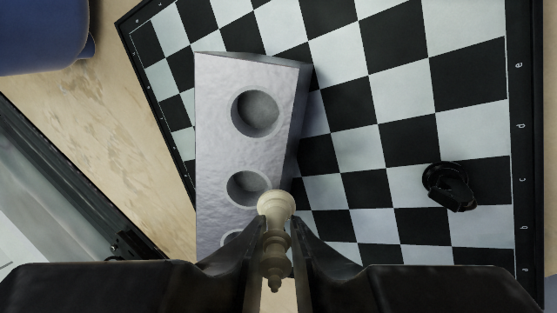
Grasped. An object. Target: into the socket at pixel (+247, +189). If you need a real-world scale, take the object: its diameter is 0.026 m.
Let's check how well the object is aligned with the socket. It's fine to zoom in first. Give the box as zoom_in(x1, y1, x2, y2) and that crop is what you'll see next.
zoom_in(210, 130, 380, 300)
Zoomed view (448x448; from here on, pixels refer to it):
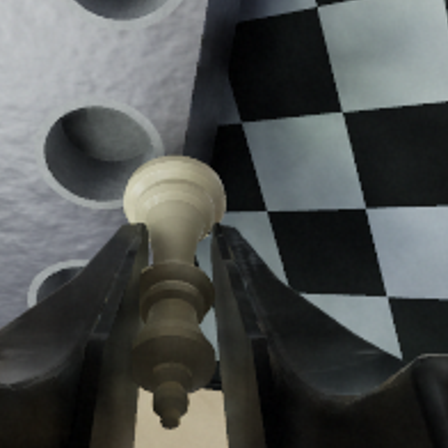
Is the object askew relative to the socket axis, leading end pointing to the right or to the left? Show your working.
Leading end at (175, 196)
50 mm back along its center line: (171, 366)
If it were straight, that would be at (162, 362)
The difference has a component of 9.3 px to the right
At about 5.41 px/mm, that's 9.3 / 5.41 = 1.7 mm
Its rear end leans asin(1.7 / 50) = 2° that way, so its leading end points to the left
Final answer: left
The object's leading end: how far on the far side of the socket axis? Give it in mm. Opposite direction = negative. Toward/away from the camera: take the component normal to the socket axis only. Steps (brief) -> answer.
Leading end at (175, 196), socket at (99, 155)
Gap along the axis ≈ 3.9 mm
Pushed straight in, it lands at (175, 187)
Its miss has a component of 18.5 px further from the camera
Scale that way ≈ 3.21 px/mm
Offset = 18.5 / 3.21 = 5.8 mm
Final answer: 5.8
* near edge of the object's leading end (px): (183, 155)
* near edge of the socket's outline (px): (106, 107)
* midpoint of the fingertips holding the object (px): (173, 218)
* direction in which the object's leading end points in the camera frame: [0.01, -0.44, 0.90]
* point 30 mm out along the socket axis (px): (77, 232)
